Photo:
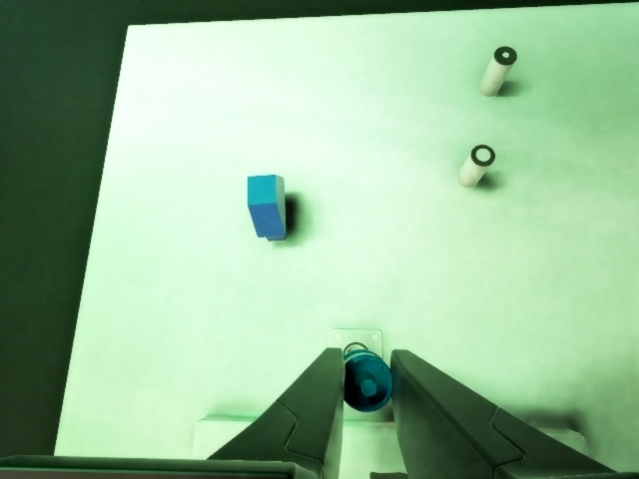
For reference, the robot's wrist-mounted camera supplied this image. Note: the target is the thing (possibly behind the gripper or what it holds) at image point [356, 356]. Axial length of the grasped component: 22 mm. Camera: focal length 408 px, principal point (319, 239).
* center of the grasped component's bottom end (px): (361, 375)
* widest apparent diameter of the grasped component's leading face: 54 px
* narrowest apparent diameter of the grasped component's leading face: 52 px
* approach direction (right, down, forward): [0.08, 0.26, 0.96]
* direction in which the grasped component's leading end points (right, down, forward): [0.01, 0.20, 0.98]
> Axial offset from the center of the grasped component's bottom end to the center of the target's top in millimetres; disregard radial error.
Can't tell exactly when looking along the axis: about 0 to 14 mm. A look from the side would settle it.
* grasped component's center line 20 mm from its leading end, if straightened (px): (362, 380)
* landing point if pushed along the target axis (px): (360, 374)
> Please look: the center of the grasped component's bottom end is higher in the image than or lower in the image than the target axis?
lower
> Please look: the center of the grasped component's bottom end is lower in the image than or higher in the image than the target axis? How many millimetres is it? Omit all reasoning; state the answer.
lower, 5.0 mm
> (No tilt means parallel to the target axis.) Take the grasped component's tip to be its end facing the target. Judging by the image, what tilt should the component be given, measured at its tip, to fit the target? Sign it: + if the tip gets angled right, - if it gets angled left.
4°
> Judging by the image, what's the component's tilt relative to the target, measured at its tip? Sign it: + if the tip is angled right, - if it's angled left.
-4°
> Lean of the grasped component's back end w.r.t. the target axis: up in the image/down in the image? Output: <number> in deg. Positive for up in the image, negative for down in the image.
-4
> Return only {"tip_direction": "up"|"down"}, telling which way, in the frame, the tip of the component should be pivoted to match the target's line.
{"tip_direction": "down"}
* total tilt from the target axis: 5°
